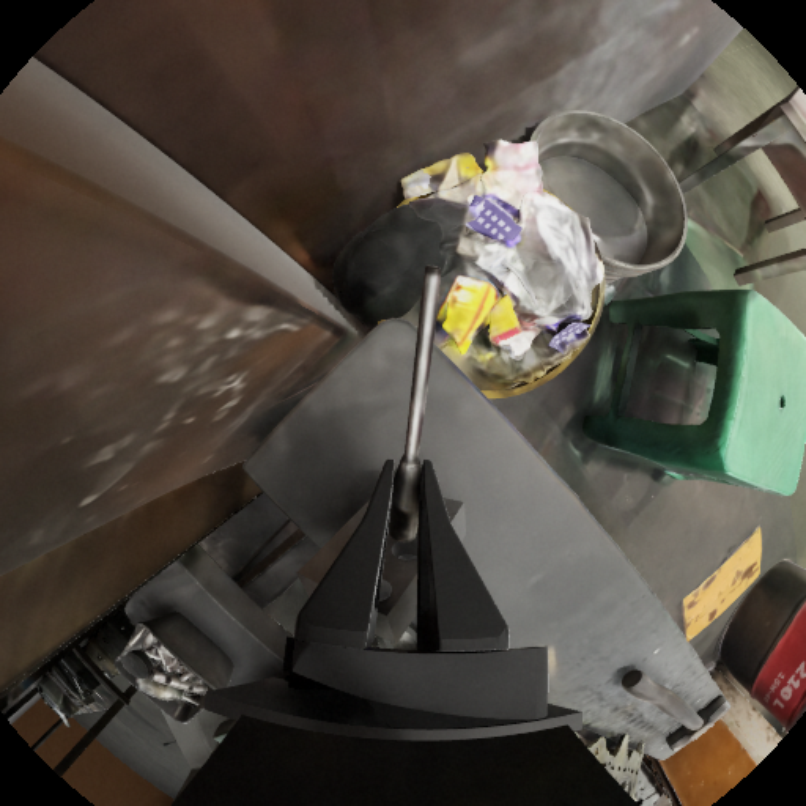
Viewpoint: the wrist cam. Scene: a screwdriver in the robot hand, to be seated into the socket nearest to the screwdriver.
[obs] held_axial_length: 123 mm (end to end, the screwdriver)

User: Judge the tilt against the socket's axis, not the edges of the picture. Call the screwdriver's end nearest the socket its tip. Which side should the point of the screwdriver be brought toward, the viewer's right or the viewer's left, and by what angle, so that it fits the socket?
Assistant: The viewer's right, 12°
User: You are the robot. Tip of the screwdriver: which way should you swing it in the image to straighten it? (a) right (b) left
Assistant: a
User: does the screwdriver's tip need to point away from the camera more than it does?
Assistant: no
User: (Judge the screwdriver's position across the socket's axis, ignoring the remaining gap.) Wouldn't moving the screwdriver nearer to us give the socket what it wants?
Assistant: Yes
